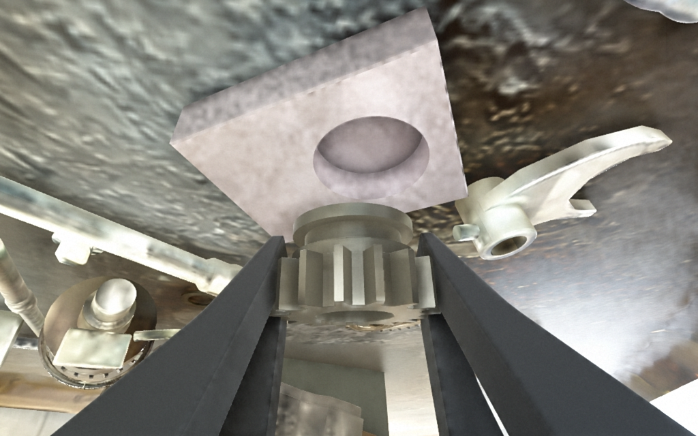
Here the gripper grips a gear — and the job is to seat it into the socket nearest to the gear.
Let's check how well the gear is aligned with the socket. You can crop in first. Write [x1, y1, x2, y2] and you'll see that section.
[190, 70, 470, 350]
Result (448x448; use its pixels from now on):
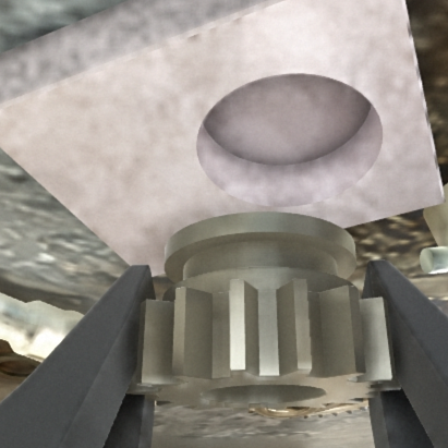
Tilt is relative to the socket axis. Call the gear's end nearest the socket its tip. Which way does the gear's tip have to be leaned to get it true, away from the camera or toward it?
Away
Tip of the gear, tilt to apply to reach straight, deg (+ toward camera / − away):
-12°
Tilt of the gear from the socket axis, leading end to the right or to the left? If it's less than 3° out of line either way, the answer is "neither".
neither
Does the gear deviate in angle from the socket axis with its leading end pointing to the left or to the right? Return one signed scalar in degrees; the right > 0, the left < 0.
+1
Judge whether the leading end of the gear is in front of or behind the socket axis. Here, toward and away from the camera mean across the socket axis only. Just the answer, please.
behind
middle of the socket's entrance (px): (289, 148)
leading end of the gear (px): (259, 253)
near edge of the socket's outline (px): (286, 73)
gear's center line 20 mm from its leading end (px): (263, 380)
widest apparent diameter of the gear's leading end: 189 px
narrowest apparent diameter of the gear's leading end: 72 px
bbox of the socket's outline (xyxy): [196, 73, 383, 206]
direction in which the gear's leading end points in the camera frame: [-0.02, -0.91, 0.40]
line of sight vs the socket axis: 46°
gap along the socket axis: 16.3 mm
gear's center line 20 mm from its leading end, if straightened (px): (265, 372)
